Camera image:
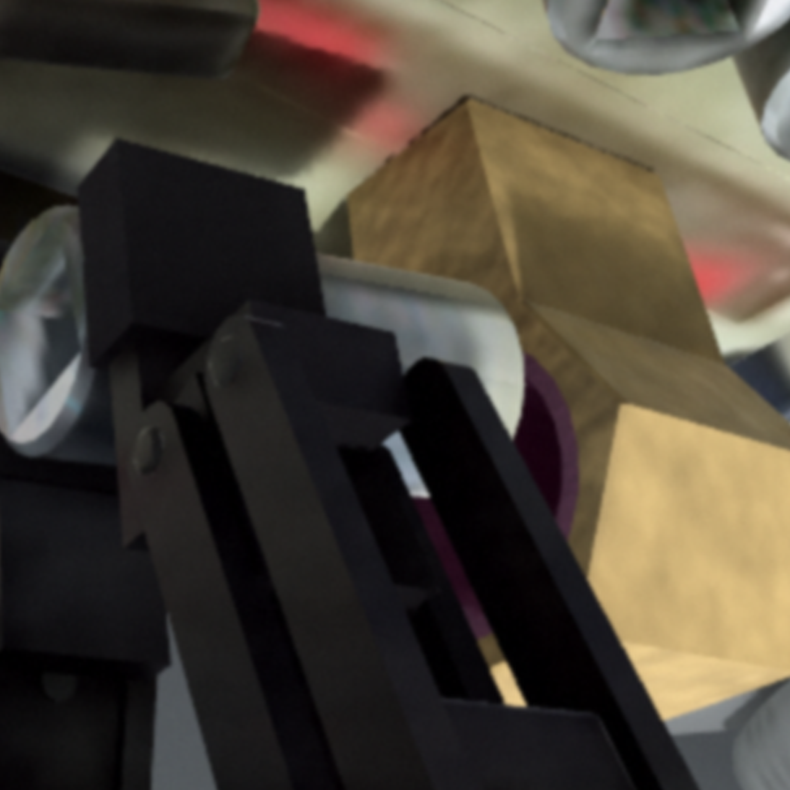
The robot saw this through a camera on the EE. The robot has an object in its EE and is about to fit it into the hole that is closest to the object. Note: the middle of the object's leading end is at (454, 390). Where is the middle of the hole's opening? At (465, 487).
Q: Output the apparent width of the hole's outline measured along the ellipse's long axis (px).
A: 261 px
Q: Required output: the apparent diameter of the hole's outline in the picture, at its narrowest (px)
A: 179 px
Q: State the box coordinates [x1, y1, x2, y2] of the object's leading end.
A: [385, 283, 530, 499]
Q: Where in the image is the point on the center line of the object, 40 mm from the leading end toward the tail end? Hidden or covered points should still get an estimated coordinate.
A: (87, 336)
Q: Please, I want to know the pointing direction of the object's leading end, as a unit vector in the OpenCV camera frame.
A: [0.85, 0.16, 0.51]
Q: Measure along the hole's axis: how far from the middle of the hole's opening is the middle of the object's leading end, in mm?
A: 11.3 mm
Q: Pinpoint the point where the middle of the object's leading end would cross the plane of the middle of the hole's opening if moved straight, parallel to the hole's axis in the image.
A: (537, 412)
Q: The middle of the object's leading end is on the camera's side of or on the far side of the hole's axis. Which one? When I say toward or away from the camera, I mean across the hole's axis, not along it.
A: Camera's side
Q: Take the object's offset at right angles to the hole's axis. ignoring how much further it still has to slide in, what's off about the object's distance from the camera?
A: it's too close
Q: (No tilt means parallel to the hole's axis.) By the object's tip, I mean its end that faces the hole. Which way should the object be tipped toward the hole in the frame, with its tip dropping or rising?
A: dropping
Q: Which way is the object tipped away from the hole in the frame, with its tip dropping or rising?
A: rising
